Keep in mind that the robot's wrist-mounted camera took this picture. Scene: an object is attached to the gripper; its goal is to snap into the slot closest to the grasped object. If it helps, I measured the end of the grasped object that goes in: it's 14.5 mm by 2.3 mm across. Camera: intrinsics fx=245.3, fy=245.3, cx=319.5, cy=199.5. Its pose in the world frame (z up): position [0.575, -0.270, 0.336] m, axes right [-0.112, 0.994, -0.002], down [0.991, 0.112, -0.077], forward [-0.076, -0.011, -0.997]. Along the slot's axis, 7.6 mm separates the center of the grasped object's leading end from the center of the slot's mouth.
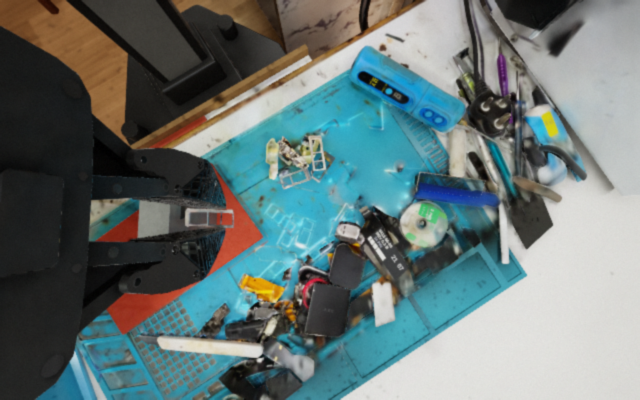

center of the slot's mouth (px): (183, 207)
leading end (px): (185, 217)
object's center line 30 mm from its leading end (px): (225, 218)
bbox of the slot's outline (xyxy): [180, 196, 186, 219]
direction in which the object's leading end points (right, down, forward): [-1.00, -0.04, -0.07]
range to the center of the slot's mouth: 22.9 cm
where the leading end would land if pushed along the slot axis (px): (175, 216)
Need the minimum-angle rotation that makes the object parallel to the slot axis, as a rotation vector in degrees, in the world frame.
[4, 0, 0]
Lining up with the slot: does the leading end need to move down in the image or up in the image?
up
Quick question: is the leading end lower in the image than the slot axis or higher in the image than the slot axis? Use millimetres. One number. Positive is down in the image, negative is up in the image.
+7.5
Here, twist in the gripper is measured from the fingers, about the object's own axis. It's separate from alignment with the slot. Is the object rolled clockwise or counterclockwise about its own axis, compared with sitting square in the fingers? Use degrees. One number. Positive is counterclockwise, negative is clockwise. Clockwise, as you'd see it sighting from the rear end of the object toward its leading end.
+4
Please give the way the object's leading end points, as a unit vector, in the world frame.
[0.08, -0.99, 0.07]
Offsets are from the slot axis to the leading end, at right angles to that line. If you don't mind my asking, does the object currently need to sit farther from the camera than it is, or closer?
farther
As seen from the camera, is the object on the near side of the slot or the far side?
near
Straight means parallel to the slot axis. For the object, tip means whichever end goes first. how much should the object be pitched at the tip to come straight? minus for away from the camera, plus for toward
-4°
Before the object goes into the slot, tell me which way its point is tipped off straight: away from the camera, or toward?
Toward
